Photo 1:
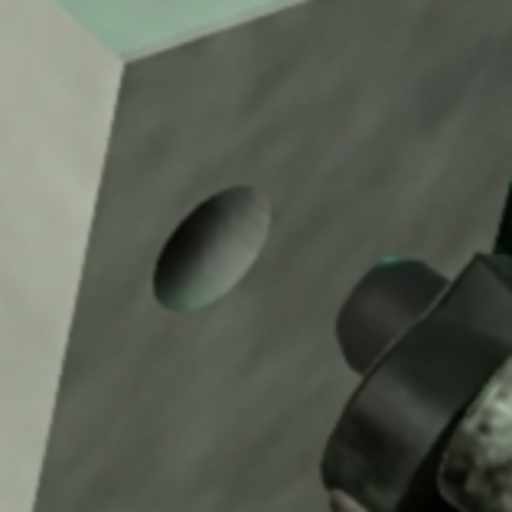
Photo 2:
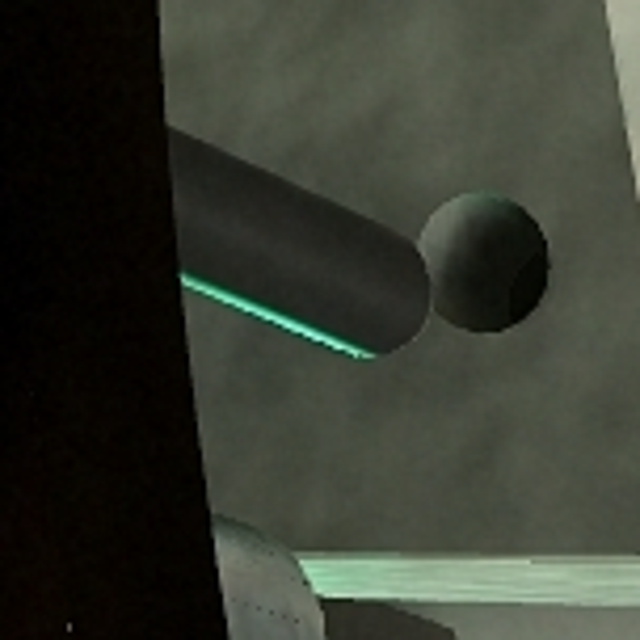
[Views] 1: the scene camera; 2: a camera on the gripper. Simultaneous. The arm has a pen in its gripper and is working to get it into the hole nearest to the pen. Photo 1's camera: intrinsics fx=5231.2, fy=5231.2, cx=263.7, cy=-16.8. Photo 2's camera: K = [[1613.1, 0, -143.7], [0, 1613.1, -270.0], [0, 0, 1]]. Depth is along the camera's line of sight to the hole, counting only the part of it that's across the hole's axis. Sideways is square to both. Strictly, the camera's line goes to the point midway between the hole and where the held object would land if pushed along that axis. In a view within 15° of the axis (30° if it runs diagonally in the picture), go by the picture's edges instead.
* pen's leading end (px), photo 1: (366, 298)
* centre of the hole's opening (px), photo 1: (212, 249)
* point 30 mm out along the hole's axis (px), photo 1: (487, 490)
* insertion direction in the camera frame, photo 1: [-0.64, -0.53, 0.56]
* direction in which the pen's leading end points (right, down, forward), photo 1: [-0.76, -0.54, 0.37]
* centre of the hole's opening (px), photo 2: (480, 261)
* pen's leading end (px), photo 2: (393, 299)
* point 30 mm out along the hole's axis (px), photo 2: (283, 159)
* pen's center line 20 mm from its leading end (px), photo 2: (194, 212)
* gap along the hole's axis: 15 mm
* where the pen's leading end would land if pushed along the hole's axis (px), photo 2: (486, 342)
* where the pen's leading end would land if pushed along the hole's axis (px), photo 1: (229, 181)
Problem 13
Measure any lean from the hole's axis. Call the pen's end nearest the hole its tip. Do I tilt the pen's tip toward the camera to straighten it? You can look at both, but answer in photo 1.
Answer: No.
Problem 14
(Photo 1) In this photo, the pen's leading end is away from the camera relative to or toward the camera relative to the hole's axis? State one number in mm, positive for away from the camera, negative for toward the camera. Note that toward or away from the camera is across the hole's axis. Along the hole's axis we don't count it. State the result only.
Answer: -4
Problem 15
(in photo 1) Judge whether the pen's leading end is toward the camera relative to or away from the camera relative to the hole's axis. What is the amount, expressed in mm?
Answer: toward, 4 mm
